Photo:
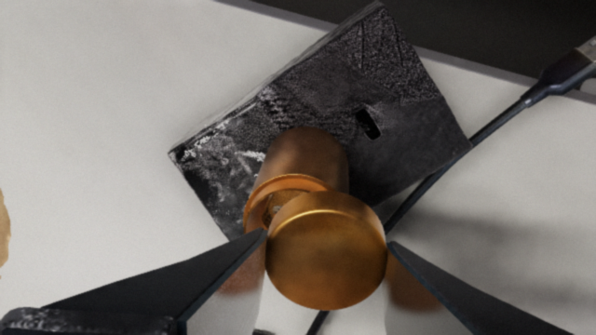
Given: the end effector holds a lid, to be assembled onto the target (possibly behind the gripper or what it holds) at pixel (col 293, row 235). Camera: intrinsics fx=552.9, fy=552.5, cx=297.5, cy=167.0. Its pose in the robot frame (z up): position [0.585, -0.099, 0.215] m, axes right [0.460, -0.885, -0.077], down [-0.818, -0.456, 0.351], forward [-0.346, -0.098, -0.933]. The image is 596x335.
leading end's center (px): (325, 242)
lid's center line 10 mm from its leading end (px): (325, 262)
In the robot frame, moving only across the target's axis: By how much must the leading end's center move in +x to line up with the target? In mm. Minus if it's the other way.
-6
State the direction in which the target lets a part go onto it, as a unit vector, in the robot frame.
[0.00, 0.00, -1.00]
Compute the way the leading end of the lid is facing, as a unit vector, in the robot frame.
[0.06, 0.05, -1.00]
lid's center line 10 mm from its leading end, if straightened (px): (324, 259)
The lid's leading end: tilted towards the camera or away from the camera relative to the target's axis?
towards
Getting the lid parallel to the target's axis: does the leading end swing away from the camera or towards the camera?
away
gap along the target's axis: 7 mm
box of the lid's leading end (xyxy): [268, 190, 384, 289]
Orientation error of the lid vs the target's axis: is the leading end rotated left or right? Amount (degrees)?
1.5° left
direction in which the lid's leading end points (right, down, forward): [0.06, -0.43, 0.90]
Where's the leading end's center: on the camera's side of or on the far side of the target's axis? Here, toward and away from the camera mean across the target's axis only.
camera's side
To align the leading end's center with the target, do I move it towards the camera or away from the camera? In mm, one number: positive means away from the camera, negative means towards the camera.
3
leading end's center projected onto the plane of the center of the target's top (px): (326, 230)
